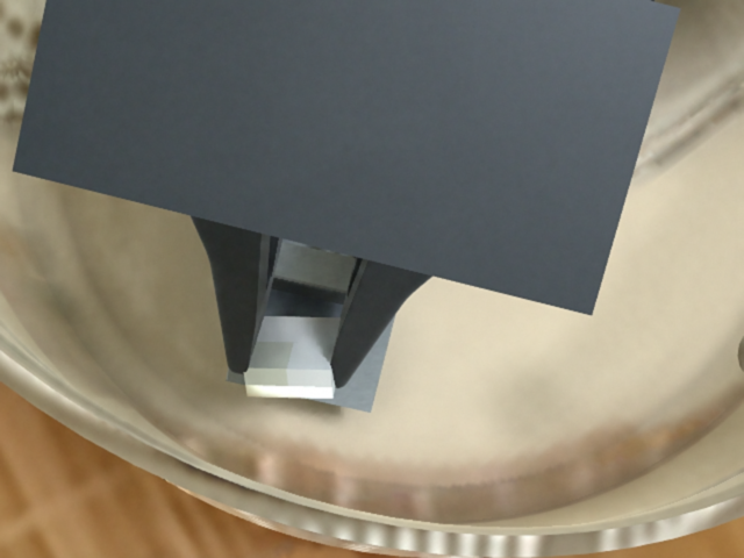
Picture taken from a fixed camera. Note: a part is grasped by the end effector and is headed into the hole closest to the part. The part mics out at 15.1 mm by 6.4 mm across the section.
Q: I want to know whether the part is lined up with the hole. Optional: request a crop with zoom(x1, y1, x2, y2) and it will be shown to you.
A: zoom(220, 160, 470, 410)
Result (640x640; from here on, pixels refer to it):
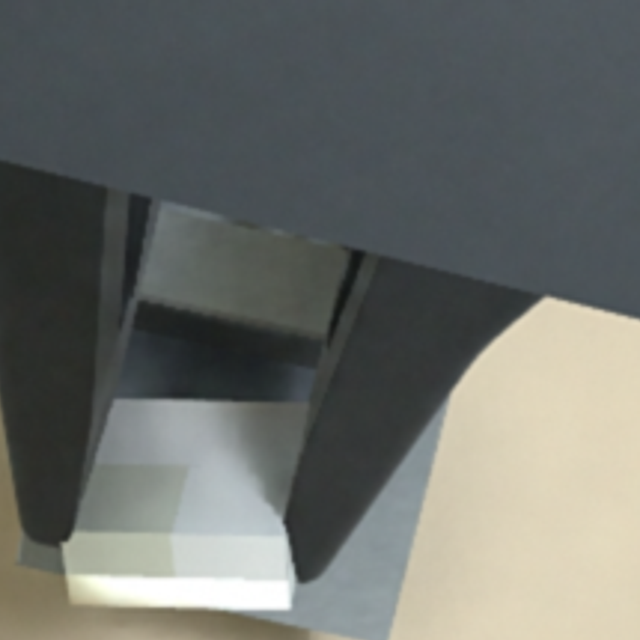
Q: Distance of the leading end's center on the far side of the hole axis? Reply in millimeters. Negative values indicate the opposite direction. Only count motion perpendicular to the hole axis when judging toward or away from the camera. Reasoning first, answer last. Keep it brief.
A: Leading end at (210, 437), hole at (240, 375)
Gap along the axis ≈ 17.5 mm
Pushed straight in, it lands at (248, 290)
Its miss has a component of 84.4 px to the near side
Scale that way ≈ 10.37 px/mm
Offset = 84.4 / 10.37 = 8.1 mm
=> -8.1
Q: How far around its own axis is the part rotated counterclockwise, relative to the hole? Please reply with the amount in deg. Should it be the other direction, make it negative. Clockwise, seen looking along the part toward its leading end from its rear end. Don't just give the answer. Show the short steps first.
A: Across its leading end, its midline runs from (105, 435) to (316, 439)
Matched to the hole, that would run from (106, 414) to (314, 460)
So it's rolled about 14° counterclockwise
=> 14
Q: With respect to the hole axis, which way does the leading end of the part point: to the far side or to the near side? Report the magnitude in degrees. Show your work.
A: If it were straight, the part would be seen about 40° from end-on
It's seen about 38° from end-on
Its rear end leans 40 - 38 = 2° to the near side, so its leading end points to the far side
=> far side, 2 deg
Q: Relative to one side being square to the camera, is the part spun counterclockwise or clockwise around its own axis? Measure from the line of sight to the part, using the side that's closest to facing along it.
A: counterclockwise
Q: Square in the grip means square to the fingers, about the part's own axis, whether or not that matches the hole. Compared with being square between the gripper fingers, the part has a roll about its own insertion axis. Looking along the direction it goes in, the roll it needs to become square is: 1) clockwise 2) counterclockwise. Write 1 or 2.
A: 1
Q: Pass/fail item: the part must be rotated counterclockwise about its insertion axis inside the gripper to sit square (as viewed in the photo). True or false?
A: False
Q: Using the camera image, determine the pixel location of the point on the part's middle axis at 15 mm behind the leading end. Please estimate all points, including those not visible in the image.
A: (176, 569)
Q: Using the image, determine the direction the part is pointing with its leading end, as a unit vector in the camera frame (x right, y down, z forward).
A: [0.11, -0.56, 0.82]
